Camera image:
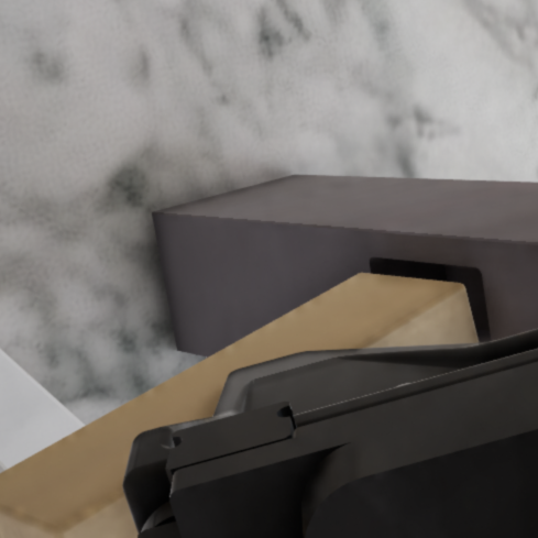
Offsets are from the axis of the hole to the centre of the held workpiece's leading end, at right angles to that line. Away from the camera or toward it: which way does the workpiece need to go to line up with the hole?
away
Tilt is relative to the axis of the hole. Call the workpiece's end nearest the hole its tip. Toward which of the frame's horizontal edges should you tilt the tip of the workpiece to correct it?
Toward the bottom edge
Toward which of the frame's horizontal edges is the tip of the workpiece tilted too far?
Toward the top edge
